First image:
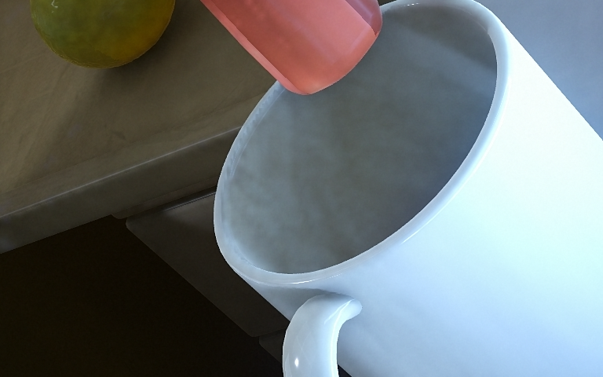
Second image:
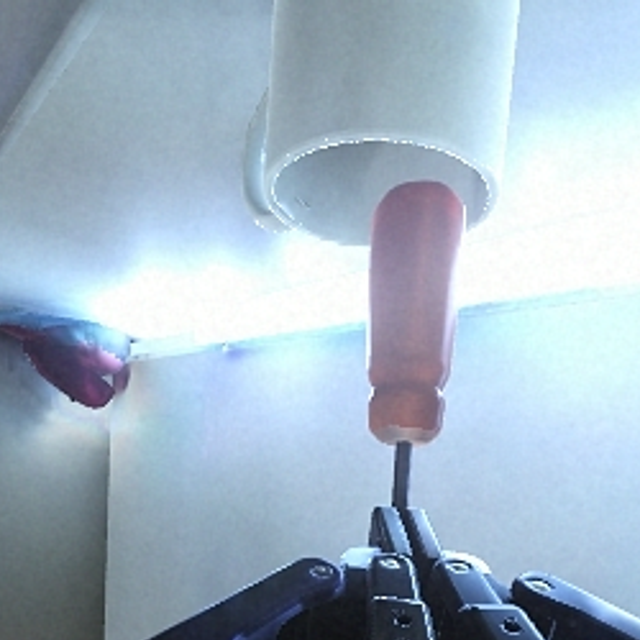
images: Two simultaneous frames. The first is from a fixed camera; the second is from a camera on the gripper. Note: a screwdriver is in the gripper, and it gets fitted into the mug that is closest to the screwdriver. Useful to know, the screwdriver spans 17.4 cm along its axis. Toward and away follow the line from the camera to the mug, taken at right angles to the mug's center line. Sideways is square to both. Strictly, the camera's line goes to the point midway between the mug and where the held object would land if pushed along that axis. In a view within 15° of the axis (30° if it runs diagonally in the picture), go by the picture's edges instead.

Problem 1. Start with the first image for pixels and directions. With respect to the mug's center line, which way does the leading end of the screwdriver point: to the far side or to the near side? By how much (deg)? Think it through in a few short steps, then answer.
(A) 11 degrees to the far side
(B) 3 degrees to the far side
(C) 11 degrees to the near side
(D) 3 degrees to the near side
If it were straight, the screwdriver would be seen about 58° from end-on
It's seen about 69° from end-on
Its rear end leans 69 - 58 = 11° to the far side, so its leading end points to the near side
So: C

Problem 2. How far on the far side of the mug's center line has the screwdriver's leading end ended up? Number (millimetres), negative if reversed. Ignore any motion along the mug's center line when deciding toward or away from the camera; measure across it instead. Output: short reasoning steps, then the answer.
The first image: leading end at (340, 52), mug at (354, 133)
The second image: leading end at (418, 207), mug at (378, 205)
Let g be the gap along the axis, d the offset away from the first image's camera, and s the offset to the right in the first image
s ≈ 11.7 mm
In the first image it looks 17.2 mm out along the axis: 0.83 g + 0.56 d - 0.01 s = 17.2
In the second image it looks -0.1 mm out along the axis: 0.91 g - 0.41 d + 0.07 s = -0.1
Solving: g = 7.7 mm, d = 19.4 mm
So: 19.4

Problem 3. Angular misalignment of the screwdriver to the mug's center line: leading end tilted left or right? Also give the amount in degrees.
right, 1 degree
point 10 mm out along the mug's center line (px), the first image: (330, 109)
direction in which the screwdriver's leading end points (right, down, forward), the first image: [0.66, 0.63, 0.40]
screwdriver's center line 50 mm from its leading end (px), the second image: (410, 340)
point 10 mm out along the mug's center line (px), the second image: (376, 232)
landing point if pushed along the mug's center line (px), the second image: (420, 184)
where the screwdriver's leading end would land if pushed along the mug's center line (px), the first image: (358, 71)
